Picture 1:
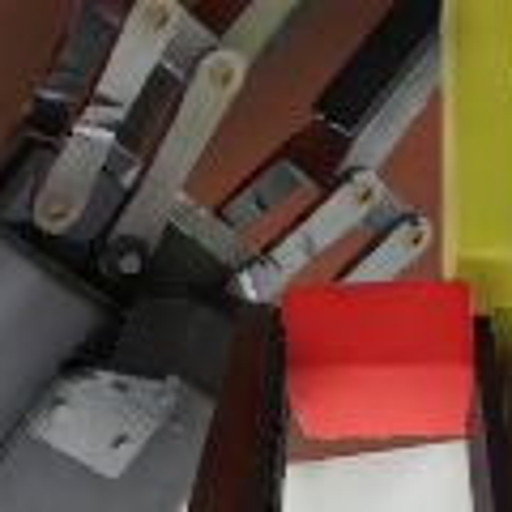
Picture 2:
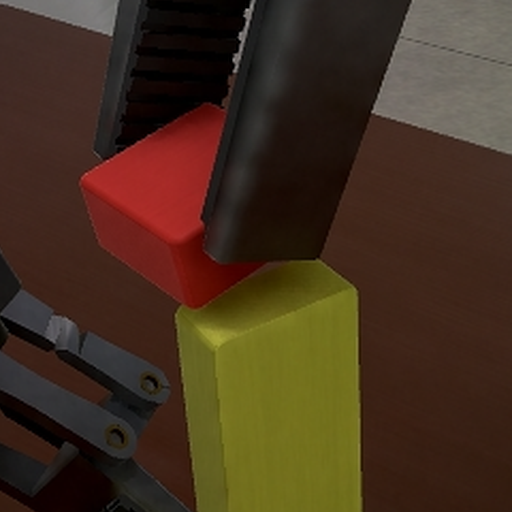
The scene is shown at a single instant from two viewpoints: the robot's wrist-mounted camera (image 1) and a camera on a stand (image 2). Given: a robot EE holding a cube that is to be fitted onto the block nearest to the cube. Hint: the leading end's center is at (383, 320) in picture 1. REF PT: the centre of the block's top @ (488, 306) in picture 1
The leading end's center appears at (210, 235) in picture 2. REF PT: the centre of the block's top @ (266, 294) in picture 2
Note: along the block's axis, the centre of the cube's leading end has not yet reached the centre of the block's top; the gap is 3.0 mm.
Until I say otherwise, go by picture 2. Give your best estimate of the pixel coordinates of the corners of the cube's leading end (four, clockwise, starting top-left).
(95, 245), (223, 165), (328, 225), (195, 316)
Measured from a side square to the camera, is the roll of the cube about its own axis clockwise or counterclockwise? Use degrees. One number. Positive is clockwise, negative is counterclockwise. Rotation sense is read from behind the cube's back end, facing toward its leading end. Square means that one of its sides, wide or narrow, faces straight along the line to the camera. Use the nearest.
-29.3
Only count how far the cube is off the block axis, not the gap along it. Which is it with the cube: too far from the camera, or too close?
Too far from the camera, 15 mm.
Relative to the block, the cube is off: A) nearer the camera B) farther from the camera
B
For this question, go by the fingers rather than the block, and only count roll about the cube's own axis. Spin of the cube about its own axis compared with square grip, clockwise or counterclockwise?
Counterclockwise
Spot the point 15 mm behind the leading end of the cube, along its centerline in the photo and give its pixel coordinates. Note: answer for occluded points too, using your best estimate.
(192, 166)
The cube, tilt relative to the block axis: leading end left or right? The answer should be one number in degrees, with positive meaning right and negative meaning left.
7.8
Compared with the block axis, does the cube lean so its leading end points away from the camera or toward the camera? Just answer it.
Away
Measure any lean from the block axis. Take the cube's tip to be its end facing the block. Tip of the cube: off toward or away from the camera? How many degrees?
Away, 5.2°
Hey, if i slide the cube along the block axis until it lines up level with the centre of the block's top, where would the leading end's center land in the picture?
(211, 249)
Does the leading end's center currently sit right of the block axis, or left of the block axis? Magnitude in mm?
Left, 9 mm
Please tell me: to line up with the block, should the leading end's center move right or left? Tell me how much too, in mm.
Right, 9 mm
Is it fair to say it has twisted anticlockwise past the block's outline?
Yes
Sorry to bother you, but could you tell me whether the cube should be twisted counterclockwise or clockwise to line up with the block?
Clockwise
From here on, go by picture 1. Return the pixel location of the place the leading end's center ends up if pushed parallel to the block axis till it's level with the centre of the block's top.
(384, 305)
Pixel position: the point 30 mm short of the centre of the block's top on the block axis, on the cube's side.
(493, 465)
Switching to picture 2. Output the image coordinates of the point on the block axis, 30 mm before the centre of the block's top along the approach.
(257, 135)
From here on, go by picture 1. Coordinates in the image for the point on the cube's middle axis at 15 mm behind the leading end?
(382, 404)
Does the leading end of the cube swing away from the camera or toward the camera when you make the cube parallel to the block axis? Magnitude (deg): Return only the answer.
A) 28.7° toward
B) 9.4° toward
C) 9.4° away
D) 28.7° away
C
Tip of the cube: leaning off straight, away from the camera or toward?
Toward
